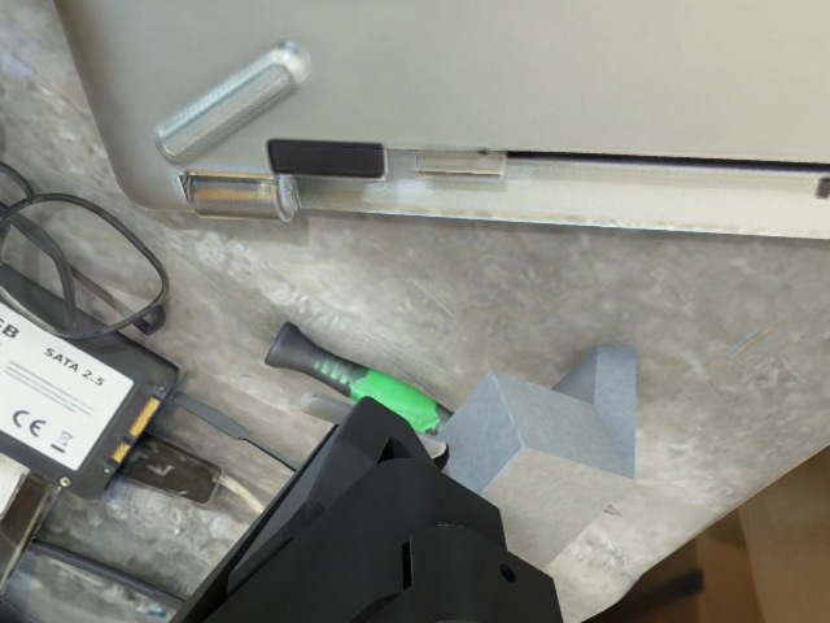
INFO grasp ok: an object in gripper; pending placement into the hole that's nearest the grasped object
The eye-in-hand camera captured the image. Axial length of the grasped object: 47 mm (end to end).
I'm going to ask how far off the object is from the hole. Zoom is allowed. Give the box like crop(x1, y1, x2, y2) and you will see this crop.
crop(360, 380, 490, 510)
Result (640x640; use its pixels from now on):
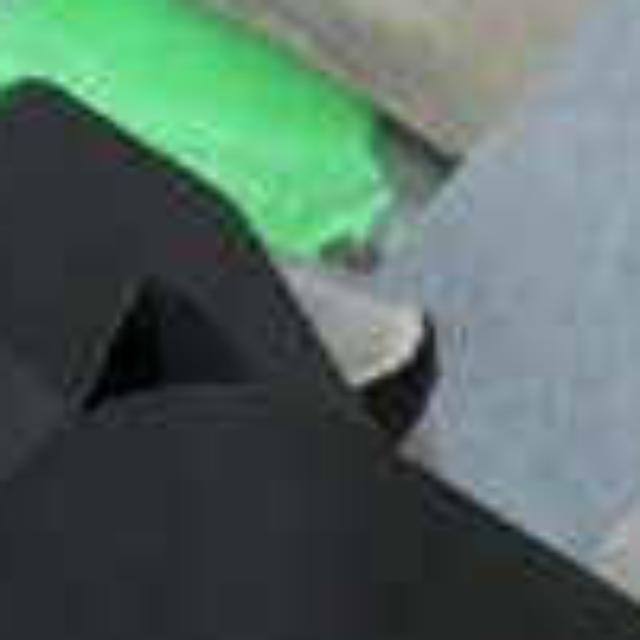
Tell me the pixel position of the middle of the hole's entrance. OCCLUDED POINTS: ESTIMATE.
(384, 410)
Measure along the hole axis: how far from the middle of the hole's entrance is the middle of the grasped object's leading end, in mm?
2.5 mm
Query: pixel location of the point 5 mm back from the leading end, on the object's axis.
(342, 331)
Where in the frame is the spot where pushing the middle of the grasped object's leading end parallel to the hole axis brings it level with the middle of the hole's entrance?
(446, 366)
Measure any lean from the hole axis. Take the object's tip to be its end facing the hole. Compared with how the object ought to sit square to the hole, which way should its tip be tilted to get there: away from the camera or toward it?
Toward it
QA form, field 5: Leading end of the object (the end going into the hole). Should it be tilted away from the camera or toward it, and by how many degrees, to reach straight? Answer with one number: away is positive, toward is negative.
-10°
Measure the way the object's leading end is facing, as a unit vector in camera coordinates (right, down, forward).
[0.71, 0.36, 0.61]
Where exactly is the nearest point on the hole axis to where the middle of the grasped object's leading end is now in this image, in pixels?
(346, 400)
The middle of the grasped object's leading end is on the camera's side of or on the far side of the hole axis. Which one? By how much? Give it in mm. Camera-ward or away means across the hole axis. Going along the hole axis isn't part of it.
4.7 mm to the camera's side
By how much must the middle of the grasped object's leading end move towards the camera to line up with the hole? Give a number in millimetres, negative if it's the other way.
-4.7
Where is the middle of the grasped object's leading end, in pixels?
(408, 355)
